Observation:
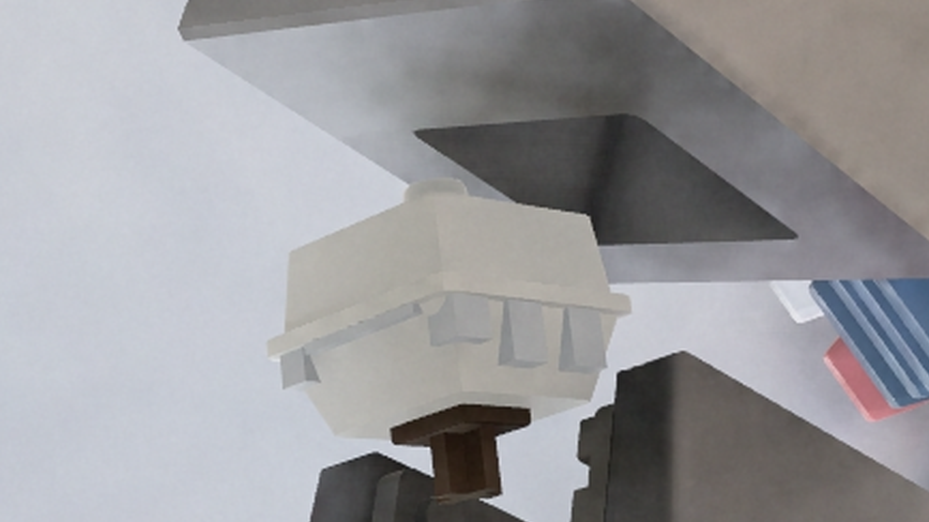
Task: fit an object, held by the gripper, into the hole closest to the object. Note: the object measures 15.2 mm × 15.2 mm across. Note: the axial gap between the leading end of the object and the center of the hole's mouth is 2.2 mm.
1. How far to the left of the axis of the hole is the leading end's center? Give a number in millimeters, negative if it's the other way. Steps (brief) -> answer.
Leading end at (434, 186), hole at (606, 185)
Gap along the axis ≈ 2.2 mm
Pushed straight in, it lands at (444, 151)
Its miss has a component of 165.2 px to the left
Scale that way ≈ 17.11 px/mm
Offset = 165.2 / 17.11 = 9.7 mm
=> 9.7
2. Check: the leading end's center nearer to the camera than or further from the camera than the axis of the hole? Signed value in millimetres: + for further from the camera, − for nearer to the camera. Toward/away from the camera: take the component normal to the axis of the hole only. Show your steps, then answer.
Leading end at (434, 186), hole at (606, 185)
Gap along the axis ≈ 2.2 mm
Pushed straight in, it lands at (444, 151)
Its miss has a component of 10.3 px further from the camera
Scale that way ≈ 5.84 px/mm
Offset = 10.3 / 5.84 = 1.8 mm
=> 1.8
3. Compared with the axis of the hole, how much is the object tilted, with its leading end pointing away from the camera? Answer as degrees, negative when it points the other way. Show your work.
If it were straight, the object would be seen about 71° from end-on
It's seen about 73° from end-on
Its back end leans 73 - 71 = 2° further from the camera, so its leading end points nearer to the camera
=> -2
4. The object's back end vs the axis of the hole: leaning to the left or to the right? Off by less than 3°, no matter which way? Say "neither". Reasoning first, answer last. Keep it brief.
Leading end at (434, 186)
10 mm back along its center line: (453, 352)
If it were straight, that would be at (387, 346)
The difference has a component of 64.7 px to the right
At about 17.64 px/mm, that's 64.7 / 17.64 = 3.7 mm
Its back end leans asin(3.7 / 10) = 22° that way, so its leading end points to the left
=> Right
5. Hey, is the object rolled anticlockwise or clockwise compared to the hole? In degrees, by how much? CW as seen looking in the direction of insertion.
6° anticlockwise
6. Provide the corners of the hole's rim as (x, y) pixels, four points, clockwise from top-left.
(406, 130), (635, 112), (804, 239), (581, 246)
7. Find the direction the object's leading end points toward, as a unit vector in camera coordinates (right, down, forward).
[-0.14, -0.93, 0.33]
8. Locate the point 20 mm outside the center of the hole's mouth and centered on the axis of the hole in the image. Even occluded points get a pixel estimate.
(520, 517)
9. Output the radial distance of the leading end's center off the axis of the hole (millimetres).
9.8
